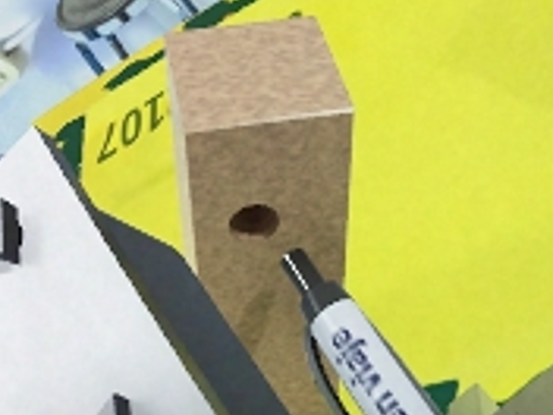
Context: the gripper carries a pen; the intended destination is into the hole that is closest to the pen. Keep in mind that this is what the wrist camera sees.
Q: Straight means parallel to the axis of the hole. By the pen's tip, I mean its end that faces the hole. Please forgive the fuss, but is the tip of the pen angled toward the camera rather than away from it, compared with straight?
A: Yes
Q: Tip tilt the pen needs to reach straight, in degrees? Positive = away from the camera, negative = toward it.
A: +9°
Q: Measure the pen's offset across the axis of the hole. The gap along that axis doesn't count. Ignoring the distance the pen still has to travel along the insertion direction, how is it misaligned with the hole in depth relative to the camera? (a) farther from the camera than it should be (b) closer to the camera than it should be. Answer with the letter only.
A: a
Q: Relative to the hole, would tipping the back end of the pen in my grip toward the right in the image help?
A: No
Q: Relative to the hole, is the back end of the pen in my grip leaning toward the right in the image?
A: Yes
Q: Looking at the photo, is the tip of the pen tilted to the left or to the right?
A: To the left.
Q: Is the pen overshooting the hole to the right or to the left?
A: right
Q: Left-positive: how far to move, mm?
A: 5 mm
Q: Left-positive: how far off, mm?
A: -5 mm
